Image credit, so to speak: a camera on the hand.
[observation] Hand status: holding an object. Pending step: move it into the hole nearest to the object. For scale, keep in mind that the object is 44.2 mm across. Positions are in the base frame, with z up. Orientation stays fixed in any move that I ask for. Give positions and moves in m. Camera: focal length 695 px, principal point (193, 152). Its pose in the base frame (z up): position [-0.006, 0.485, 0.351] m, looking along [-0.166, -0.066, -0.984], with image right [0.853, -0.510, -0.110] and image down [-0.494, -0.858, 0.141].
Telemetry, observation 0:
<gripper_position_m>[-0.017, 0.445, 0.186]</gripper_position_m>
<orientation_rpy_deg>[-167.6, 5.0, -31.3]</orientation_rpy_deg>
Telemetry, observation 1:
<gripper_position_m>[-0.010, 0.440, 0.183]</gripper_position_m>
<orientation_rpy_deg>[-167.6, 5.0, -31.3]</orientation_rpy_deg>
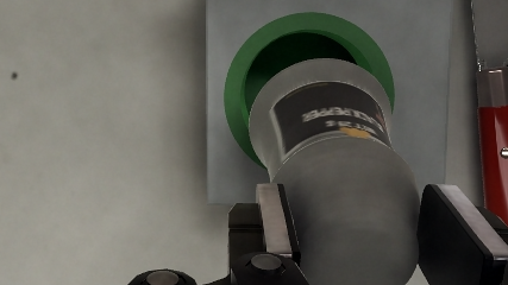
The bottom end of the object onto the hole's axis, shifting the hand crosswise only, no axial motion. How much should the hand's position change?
[0.001, 0.006, 0.000]
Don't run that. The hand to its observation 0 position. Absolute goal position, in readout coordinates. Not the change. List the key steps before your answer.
Now at [-0.010, 0.440, 0.183]
Move by [-0.007, 0.005, 0.003]
x: -0.010 - 0.007 = -0.017
y: 0.440 + 0.005 = 0.445
z: 0.183 + 0.003 = 0.186
Final answer: [-0.017, 0.445, 0.186]
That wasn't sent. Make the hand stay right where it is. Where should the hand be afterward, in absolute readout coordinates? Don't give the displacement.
[-0.010, 0.440, 0.183]
